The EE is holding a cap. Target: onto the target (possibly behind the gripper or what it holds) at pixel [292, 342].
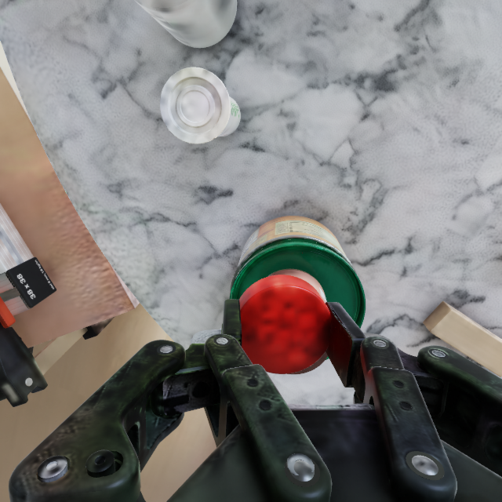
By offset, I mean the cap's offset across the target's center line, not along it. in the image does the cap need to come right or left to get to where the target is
right
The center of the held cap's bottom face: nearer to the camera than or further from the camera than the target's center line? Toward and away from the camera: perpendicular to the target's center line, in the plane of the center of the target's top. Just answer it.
nearer
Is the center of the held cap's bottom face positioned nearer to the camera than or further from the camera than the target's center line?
nearer
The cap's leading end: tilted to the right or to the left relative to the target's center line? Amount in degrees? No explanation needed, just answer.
left, 7.5°
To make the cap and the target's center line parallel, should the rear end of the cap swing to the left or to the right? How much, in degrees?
left, 7.5°
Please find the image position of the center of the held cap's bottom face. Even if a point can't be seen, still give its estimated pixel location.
[280, 317]
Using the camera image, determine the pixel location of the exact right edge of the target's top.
[332, 341]
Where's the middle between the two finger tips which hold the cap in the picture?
[279, 316]
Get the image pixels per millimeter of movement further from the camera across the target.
1.7
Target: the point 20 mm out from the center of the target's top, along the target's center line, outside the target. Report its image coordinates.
[294, 366]
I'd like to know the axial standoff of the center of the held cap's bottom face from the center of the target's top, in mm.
5.8 mm
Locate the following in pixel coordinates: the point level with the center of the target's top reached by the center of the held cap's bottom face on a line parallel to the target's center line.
[280, 312]
